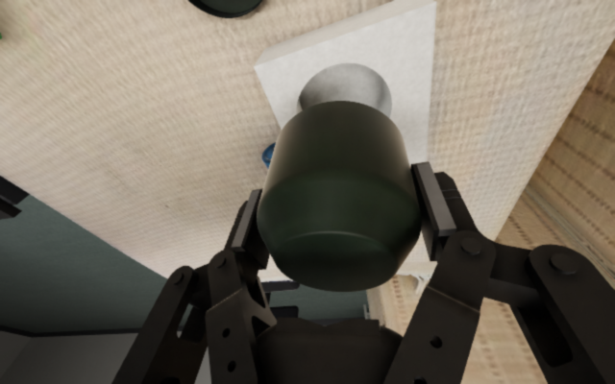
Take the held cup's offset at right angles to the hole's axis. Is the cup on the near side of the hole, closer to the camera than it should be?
Yes
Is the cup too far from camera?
No
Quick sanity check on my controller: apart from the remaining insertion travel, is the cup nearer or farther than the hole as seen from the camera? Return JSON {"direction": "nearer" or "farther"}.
{"direction": "nearer"}
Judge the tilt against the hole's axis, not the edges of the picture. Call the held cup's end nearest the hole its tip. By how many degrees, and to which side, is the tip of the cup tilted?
4° to the right
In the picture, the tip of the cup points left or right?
right
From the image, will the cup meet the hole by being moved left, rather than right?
No
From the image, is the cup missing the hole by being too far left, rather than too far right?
Yes
